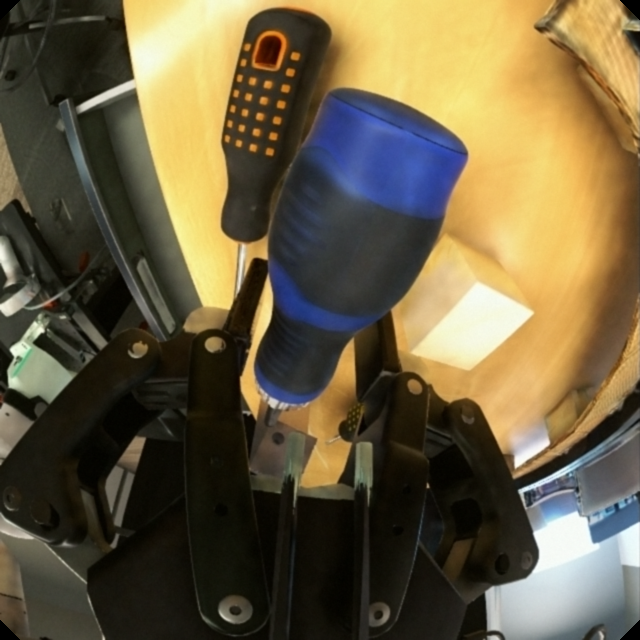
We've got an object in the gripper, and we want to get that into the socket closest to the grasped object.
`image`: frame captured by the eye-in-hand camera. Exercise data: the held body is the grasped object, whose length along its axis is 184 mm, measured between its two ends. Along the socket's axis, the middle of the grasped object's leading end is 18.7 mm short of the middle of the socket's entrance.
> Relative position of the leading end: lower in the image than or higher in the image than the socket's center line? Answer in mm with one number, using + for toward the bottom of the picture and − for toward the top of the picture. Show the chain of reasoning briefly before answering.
Leading end at [269, 421], socket at [278, 438]
Gap along the axis ≈ 18.7 mm
Pushed straight in, it lands at [267, 426]
Its miss has a component of 10.9 px toward the top of the picture
Scale that way ≈ 1.36 px/mm
Offset = 10.9 / 1.36 = 8.0 mm
Answer: -8.0

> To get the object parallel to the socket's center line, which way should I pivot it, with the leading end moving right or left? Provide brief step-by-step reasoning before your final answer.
Leading end at [269, 421]
50 mm back along its center line: [282, 391]
If it were straight, that would be at [277, 402]
The difference has a component of 4.6 px right
At about 1.98 px/mm, that's 4.6 / 1.98 = 2.3 mm
Its tail end leans asin(2.3 / 50) = 3° that way, so its leading end points left
Answer: right

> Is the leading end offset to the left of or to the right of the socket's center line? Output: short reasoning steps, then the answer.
Leading end at [269, 421], socket at [278, 438]
Gap along the axis ≈ 18.7 mm
Pushed straight in, it lands at [267, 426]
Its miss has a component of 11.3 px left
Scale that way ≈ 1.41 px/mm
Offset = 11.3 / 1.41 = 8.0 mm
Answer: left

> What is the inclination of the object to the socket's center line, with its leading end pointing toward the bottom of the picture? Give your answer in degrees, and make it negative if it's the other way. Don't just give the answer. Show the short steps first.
Leading end at [269, 421]
50 mm back along its center line: [282, 391]
If it were straight, that would be at [277, 402]
The difference has a component of 11.4 px toward the top of the picture
At about 1.89 px/mm, that's 11.4 / 1.89 = 6.0 mm
Its tail end leans asin(6.0 / 50) = 7° that way, so its leading end points toward the bottom of the picture
Answer: 7
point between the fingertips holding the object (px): [317, 288]
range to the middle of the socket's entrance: 21.9 cm
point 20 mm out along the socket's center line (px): [281, 434]
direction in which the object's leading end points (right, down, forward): [-0.28, 0.60, 0.75]
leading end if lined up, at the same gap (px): [281, 434]
